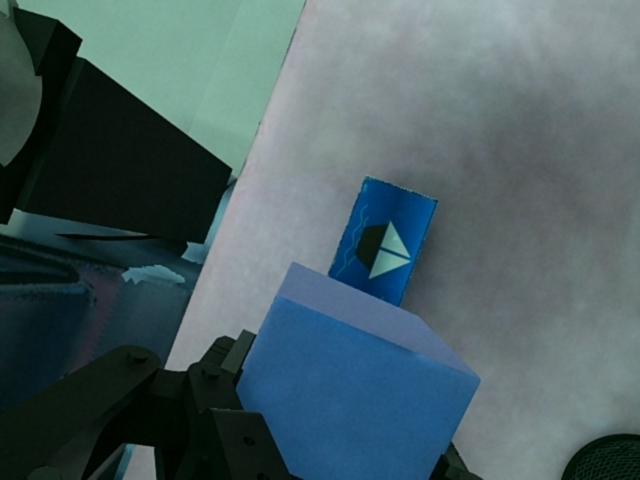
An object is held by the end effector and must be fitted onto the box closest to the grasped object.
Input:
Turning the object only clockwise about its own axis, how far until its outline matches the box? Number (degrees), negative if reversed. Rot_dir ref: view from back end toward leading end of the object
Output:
-5
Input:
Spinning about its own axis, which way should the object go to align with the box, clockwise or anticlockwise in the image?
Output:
It should go anticlockwise.
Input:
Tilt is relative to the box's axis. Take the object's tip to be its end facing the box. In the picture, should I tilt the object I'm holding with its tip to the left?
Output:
No
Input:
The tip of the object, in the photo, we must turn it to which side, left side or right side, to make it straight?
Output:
right
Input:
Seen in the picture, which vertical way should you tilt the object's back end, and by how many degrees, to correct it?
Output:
Up, 10°
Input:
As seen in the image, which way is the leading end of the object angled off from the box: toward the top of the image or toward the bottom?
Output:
top
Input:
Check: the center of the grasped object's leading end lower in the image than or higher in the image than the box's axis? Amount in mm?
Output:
Higher, 10 mm
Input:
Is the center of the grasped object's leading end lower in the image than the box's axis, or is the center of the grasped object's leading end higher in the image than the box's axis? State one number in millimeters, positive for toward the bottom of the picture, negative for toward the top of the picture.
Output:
-10
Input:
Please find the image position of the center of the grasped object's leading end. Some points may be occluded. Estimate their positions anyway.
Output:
[326, 350]
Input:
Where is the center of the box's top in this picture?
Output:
[335, 360]
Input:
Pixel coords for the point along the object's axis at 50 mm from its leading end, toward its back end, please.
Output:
[330, 402]
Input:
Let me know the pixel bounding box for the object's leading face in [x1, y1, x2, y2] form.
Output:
[233, 257, 420, 439]
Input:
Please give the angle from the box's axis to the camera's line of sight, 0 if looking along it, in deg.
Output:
14 degrees
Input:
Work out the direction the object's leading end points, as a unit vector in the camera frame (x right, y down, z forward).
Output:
[-0.01, -0.08, 1.00]
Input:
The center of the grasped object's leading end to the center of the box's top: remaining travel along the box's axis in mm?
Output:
Can't tell exactly from nearly end-on: roughly 7 to 29 mm. A look from the side would help.
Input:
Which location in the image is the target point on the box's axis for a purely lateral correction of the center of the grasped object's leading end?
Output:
[330, 372]
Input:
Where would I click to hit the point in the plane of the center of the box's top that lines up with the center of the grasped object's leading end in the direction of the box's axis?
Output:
[332, 341]
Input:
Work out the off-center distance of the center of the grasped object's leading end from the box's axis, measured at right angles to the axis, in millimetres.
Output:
11 mm
